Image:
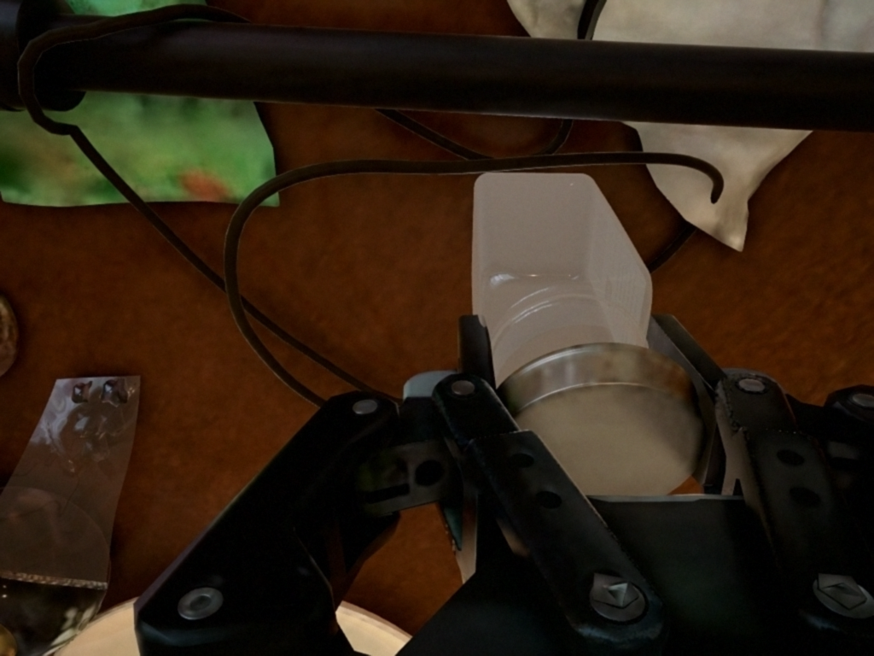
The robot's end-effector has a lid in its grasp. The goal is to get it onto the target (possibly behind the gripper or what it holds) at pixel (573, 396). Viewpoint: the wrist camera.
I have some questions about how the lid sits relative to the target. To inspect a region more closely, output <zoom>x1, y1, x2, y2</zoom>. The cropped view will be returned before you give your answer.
<zoom>360, 180, 740, 560</zoom>
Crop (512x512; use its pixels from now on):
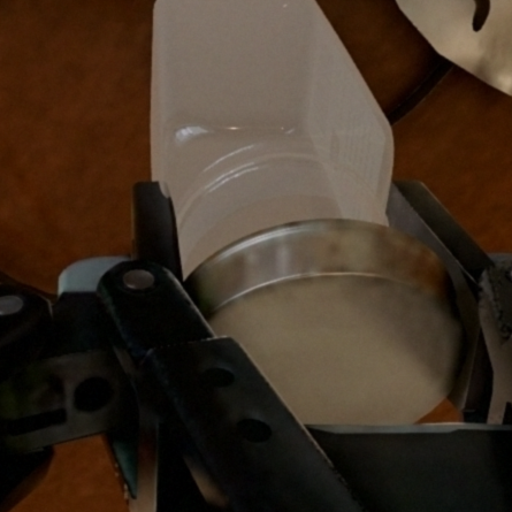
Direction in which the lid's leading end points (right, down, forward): [0.01, -0.66, 0.75]
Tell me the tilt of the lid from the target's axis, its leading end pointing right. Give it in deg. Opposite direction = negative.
4
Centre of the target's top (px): [288, 291]
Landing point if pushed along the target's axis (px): [300, 297]
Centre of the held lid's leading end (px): [307, 319]
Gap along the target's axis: 6.2 mm
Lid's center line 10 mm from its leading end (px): [318, 370]
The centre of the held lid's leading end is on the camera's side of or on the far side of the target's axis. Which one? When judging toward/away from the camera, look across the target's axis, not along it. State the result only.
Far side
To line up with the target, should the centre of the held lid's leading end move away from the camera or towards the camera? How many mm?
1.7 mm towards
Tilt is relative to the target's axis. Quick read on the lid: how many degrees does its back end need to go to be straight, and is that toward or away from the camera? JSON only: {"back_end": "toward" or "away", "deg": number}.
{"back_end": "toward", "deg": 11}
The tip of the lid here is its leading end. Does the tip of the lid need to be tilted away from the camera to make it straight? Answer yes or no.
yes
